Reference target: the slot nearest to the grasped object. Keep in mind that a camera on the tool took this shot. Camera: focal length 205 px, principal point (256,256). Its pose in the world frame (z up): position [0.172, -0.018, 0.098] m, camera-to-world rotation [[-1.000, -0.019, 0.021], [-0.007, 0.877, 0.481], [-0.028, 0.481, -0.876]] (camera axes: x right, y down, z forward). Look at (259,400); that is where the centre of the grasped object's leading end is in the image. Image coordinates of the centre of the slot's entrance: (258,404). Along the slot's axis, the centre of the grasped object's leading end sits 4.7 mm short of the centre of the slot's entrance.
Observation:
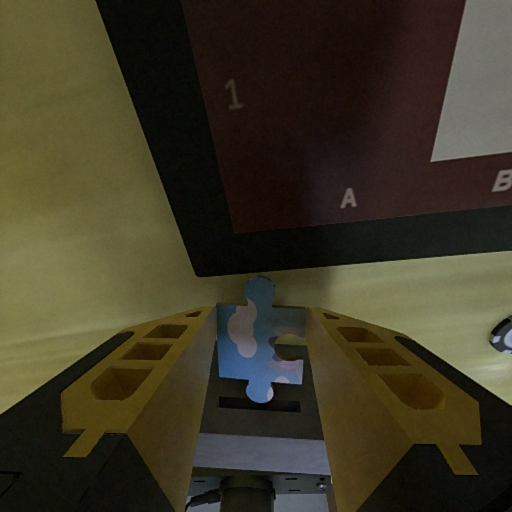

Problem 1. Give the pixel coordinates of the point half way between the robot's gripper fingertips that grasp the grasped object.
(260,314)
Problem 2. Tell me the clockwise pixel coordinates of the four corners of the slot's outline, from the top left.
(218,396), (299,401), (301,412), (216,407)
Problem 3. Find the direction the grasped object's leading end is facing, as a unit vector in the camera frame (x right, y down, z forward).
[0.00, 0.97, 0.26]
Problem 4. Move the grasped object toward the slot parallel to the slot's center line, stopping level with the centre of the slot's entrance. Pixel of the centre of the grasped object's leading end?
(259,405)
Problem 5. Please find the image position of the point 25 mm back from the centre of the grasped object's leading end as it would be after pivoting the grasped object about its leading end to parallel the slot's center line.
(262,372)
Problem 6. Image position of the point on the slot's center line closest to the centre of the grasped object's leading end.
(259,399)
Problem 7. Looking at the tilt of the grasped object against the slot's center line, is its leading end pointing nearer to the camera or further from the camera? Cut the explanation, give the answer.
Nearer
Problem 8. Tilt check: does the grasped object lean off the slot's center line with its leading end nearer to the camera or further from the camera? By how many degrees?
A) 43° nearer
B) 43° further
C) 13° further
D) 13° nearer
D
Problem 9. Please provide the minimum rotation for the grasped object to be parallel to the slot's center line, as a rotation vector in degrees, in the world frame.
[-14, 1, -3]
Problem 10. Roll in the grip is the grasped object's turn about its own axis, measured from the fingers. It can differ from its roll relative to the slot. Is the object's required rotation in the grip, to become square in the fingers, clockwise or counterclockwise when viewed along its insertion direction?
Counterclockwise
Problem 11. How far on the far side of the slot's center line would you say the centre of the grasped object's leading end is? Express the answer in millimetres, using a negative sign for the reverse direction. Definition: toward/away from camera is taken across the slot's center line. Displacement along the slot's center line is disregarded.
-0.4
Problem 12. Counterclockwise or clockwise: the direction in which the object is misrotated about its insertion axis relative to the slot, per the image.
clockwise
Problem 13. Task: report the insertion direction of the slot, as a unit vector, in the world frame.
[0.04, 1.00, 0.00]
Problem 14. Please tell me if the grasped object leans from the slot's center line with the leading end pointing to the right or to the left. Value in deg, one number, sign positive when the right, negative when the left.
4
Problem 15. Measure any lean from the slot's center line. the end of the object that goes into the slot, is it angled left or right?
right
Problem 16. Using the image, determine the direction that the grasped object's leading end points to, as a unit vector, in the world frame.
[-0.02, 0.97, 0.24]
